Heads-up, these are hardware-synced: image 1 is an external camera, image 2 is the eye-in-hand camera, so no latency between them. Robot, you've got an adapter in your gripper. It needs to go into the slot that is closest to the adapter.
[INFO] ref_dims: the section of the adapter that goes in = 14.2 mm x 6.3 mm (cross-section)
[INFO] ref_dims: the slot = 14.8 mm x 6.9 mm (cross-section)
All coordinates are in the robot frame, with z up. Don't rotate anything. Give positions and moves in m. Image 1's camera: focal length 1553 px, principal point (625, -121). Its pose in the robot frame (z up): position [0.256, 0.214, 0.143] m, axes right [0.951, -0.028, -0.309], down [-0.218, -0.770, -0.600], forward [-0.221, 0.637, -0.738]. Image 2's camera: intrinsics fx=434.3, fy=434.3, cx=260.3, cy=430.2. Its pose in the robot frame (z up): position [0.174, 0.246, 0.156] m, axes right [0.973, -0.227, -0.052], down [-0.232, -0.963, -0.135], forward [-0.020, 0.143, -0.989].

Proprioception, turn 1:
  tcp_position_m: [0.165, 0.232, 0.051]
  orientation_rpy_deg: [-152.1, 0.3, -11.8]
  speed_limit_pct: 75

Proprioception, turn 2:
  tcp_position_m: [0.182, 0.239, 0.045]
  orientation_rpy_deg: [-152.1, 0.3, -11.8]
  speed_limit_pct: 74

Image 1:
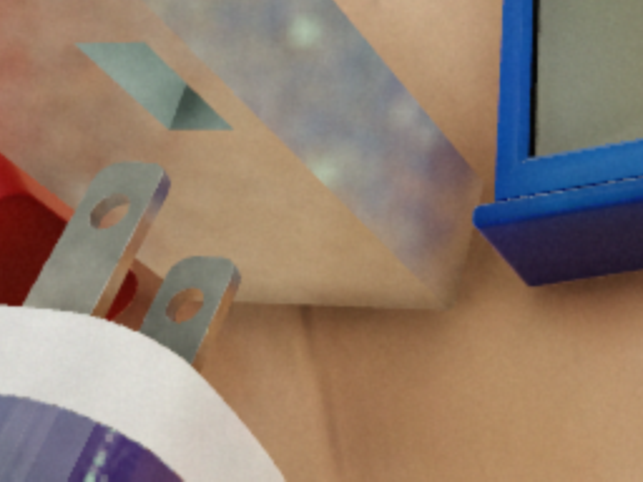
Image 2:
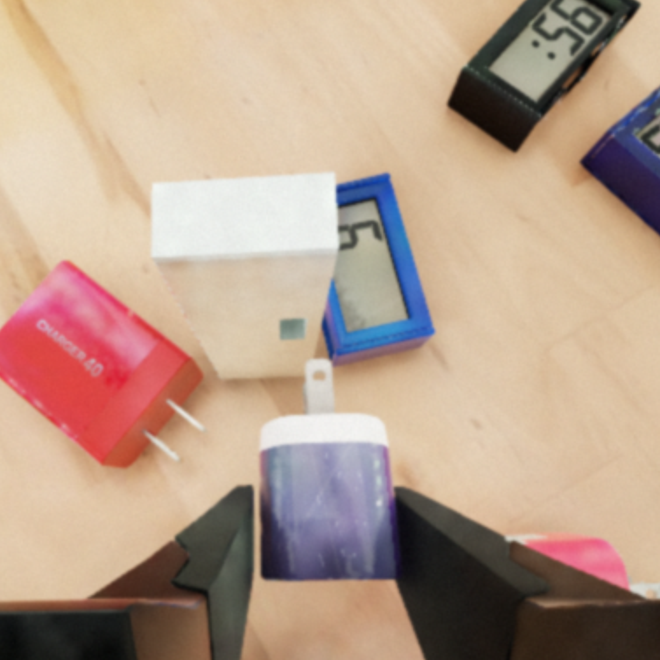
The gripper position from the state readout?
[0.182, 0.239, 0.045]
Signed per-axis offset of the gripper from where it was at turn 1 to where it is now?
[0.017, 0.007, -0.006]
